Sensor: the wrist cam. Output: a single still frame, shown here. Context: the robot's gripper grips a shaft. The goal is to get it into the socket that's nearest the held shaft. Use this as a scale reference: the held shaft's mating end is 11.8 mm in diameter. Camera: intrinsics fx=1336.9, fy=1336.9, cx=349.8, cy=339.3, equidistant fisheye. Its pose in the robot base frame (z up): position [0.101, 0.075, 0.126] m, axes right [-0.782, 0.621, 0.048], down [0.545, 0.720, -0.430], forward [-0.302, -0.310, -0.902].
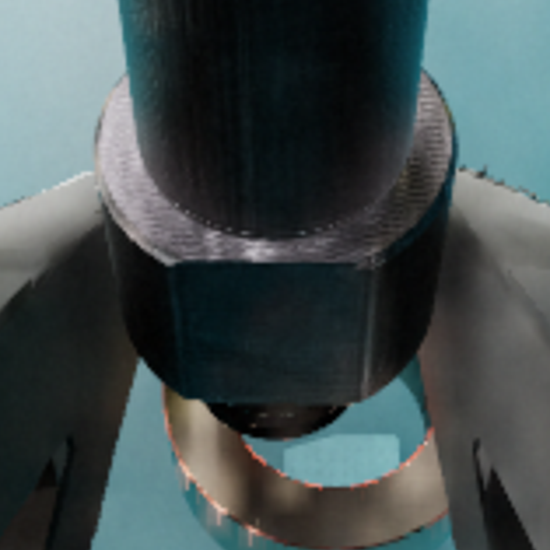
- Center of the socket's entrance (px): (334, 386)
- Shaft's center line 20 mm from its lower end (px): (272, 204)
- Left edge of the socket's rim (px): (227, 381)
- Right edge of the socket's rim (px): (440, 390)
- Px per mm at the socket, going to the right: 13.8
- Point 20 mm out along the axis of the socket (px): (346, 250)
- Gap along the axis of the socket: 2.0 mm
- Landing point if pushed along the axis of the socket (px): (276, 386)
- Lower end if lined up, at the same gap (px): (335, 374)
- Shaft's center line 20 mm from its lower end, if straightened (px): (275, 234)

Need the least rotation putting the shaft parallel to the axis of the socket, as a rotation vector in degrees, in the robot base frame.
[-5, 3, 0]

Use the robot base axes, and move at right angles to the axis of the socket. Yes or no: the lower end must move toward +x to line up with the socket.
No

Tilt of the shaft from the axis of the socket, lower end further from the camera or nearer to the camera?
Nearer

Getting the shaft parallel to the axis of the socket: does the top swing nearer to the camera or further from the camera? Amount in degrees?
Nearer, 6°

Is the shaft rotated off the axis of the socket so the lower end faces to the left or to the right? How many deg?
Right, 1°

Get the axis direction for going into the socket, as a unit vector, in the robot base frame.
[0.00, 0.00, -1.00]

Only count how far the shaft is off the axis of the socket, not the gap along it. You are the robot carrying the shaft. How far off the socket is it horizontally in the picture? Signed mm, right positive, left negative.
-4.2 mm

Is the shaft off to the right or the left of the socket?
It's off to the left.

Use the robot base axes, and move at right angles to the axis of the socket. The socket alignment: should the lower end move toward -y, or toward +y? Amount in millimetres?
+y, 2.5 mm

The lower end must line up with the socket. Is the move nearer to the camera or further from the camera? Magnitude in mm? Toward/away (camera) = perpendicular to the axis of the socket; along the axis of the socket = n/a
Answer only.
Further, 0.2 mm
